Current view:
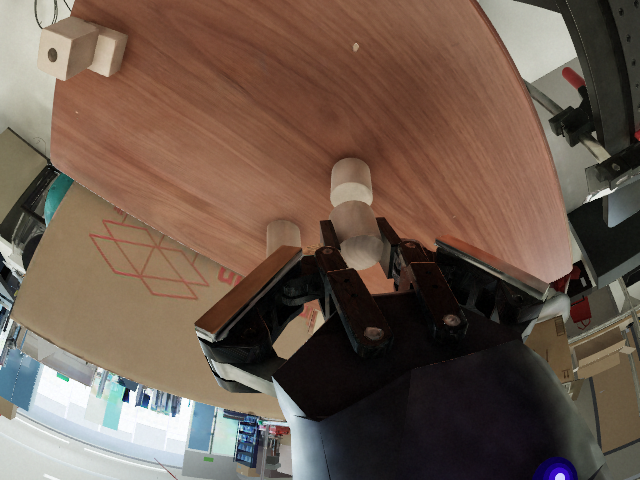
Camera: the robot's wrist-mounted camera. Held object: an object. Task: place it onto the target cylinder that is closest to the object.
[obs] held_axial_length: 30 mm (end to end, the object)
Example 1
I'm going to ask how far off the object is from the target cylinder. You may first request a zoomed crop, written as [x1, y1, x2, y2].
[300, 130, 450, 280]
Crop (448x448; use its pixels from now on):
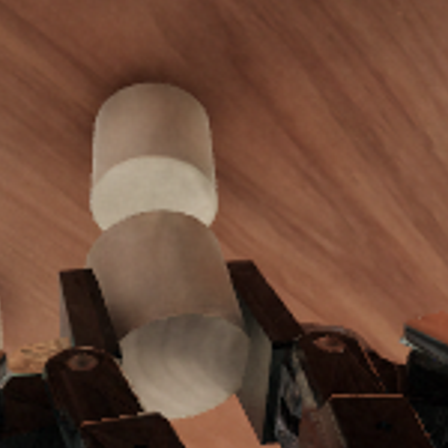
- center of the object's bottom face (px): (153, 264)
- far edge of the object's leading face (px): (155, 313)
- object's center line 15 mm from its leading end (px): (166, 313)
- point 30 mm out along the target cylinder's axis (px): (156, 307)
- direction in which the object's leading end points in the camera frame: [-0.09, -0.70, 0.71]
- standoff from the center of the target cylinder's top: 1.99 cm
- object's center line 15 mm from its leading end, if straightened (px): (154, 319)

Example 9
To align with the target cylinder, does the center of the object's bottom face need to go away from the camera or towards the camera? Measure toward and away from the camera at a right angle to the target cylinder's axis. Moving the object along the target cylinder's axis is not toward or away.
away

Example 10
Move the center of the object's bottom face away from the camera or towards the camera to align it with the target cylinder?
away

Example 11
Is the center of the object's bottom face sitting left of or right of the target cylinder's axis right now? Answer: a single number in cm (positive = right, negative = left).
-0.05

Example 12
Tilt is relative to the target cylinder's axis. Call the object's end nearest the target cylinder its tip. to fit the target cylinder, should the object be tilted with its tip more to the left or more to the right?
right

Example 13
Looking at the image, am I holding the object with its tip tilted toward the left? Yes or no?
Yes

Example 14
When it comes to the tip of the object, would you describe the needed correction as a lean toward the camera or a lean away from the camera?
Toward
